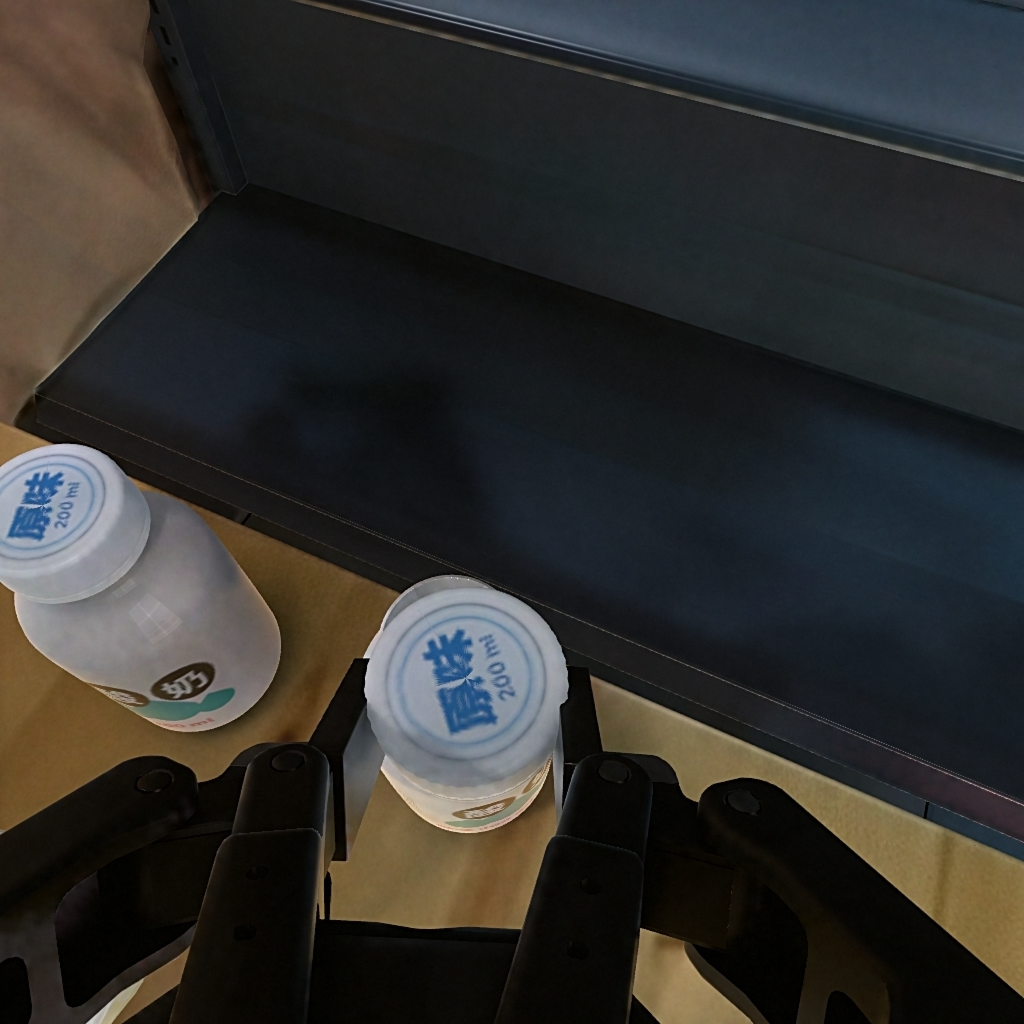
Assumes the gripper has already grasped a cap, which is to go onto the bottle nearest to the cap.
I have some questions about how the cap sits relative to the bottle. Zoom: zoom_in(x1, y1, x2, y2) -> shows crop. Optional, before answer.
zoom_in(250, 440, 700, 890)
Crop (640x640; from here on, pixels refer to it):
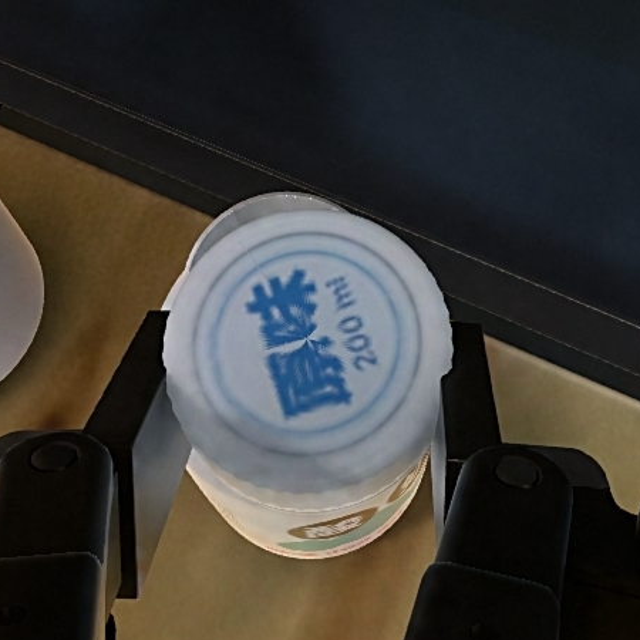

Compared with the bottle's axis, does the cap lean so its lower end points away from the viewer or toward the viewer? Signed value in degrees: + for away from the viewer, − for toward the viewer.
0

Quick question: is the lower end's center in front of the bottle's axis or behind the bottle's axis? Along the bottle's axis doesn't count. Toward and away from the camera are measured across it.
In front

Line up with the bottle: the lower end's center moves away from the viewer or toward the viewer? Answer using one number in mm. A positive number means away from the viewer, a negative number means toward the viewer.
18

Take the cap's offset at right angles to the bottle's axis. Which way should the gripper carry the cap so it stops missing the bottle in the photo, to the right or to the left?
It should carry it to the left.

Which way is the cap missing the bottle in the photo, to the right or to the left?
It's missing it to the right.

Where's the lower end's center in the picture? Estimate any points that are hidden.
(313, 372)

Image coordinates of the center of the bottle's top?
(283, 283)

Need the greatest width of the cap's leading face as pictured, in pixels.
274

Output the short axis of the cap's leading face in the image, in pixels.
265

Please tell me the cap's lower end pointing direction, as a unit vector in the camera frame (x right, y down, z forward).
[0.01, 0.49, 0.87]

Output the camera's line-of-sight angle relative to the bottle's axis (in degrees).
20

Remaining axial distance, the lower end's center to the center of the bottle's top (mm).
10 mm

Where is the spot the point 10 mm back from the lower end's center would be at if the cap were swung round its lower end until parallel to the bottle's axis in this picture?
(310, 352)

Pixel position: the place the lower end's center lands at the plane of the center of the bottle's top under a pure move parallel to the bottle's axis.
(316, 390)

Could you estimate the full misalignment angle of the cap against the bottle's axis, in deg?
0
